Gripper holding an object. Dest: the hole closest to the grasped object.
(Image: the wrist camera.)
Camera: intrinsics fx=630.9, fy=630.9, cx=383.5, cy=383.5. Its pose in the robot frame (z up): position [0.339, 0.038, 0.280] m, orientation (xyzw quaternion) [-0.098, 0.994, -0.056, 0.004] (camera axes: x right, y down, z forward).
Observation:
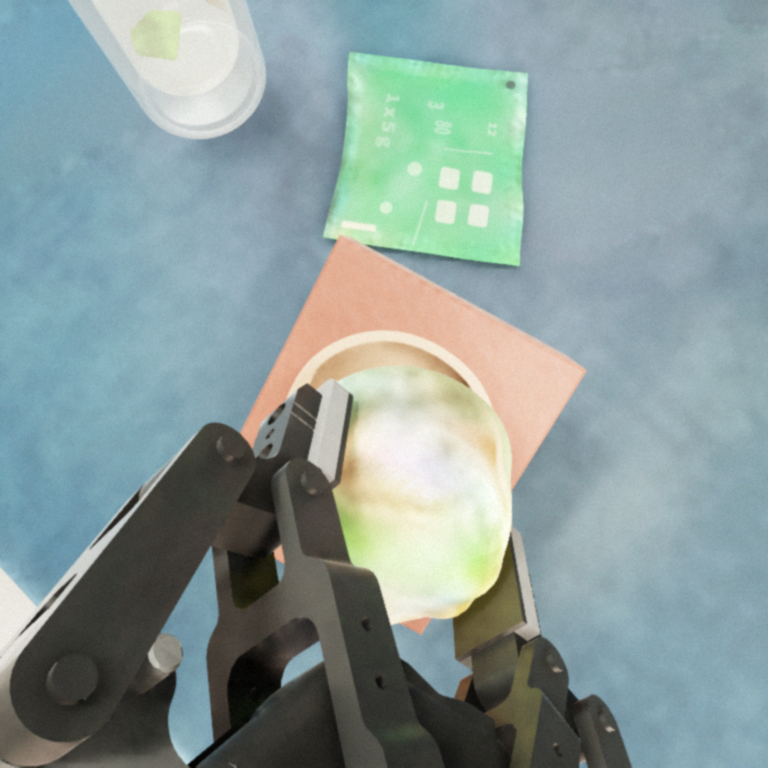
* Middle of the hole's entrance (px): (387, 435)
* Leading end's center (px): (404, 445)
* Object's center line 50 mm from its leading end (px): (389, 583)
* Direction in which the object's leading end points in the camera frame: [0.09, -0.57, 0.82]
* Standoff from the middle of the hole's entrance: 22.2 mm
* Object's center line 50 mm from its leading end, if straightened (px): (397, 513)
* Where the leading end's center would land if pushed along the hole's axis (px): (406, 425)

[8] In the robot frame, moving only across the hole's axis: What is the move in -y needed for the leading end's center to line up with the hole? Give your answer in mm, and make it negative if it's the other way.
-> -4.5

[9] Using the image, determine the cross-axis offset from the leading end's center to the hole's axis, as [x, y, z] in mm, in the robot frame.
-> [5.4, 4.5, -1.5]

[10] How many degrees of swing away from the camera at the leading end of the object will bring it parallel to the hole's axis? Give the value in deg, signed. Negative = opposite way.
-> +23

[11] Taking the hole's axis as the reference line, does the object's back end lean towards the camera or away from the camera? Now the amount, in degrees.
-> Away, 23°

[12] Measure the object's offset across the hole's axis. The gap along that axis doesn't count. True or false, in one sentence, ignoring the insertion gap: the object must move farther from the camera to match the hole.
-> True, it must move farther from the camera.

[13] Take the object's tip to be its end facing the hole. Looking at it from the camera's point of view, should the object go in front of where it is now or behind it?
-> behind

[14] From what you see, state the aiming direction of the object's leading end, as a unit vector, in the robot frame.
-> [0.03, -0.66, -0.75]

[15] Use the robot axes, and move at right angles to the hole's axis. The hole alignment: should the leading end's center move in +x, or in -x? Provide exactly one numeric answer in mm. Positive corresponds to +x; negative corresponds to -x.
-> +5.4
